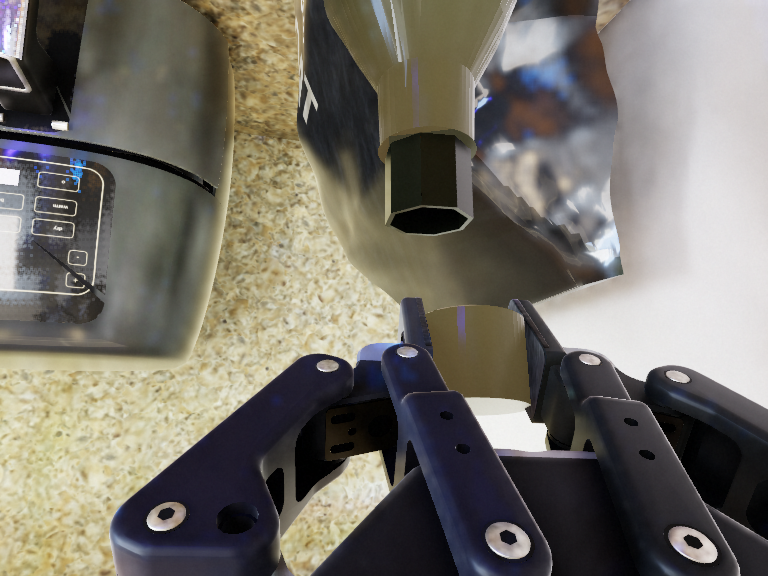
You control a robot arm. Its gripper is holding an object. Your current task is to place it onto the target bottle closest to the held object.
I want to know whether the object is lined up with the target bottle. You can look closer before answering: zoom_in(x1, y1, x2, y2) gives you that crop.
zoom_in(340, 150, 650, 460)
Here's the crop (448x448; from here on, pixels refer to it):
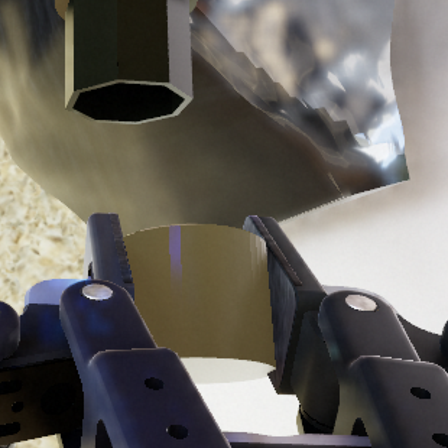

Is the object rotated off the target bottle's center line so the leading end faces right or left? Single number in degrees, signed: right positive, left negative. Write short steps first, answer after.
Leading end at (187,248)
20 mm back along its center line: (191,344)
If it were straight, that would be at (191,346)
The difference has a component of 0.1 px left
At about 5.04 px/mm, that's 0.1 / 5.04 = 0.0 mm
Its back end leans asin(0.0 / 20) = 0° that way
Answer: 0

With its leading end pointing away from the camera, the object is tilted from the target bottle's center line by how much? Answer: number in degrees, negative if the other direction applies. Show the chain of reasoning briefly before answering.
If it were straight, the object would be seen about 81° from end-on
It's seen about 72° from end-on
Its back end leans 81 - 72 = 9° toward the camera, so its leading end points away from the camera
Answer: +9

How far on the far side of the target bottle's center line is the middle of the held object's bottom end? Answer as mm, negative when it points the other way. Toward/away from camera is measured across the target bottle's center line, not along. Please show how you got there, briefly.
Leading end at (187,248), target bottle at (128,103)
Gap along the axis ≈ 29.2 mm
Pushed straight on, it lands at (182,116)
Its miss has a component of 14.9 px away from the camera
Scale that way ≈ 1.61 px/mm
Offset = 14.9 / 1.61 = 9.3 mm
Answer: +9.3

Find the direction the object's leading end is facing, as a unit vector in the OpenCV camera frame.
[0.02, -0.93, 0.37]
